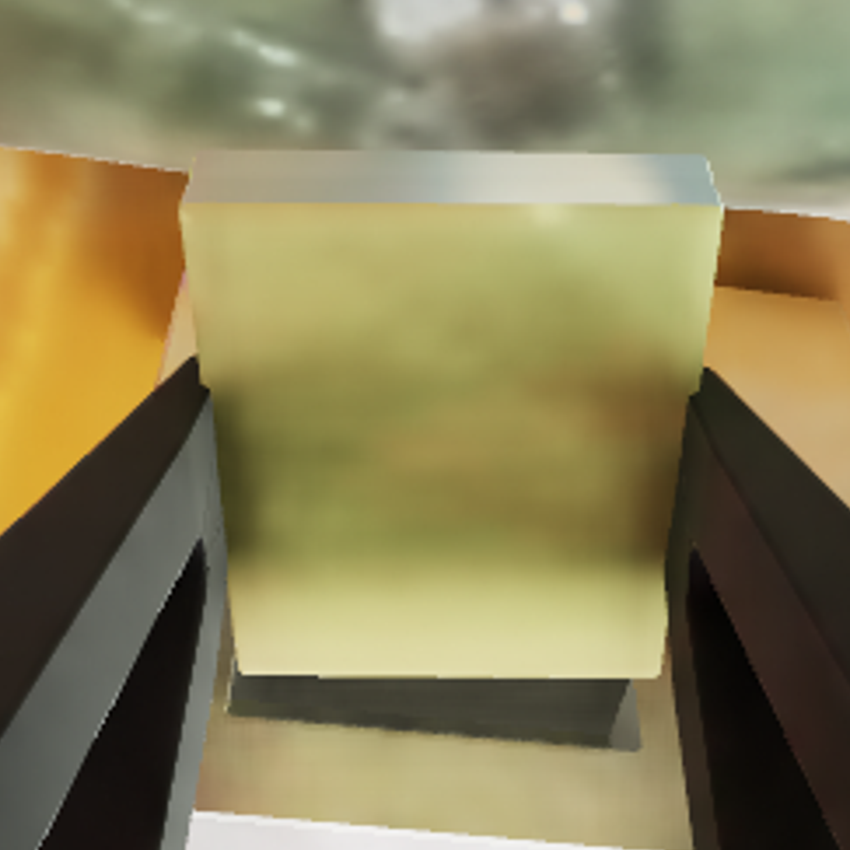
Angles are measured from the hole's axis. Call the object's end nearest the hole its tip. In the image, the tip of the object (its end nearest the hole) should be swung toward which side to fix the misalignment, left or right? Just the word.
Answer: left
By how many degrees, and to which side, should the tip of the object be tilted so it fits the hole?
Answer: 9° to the left
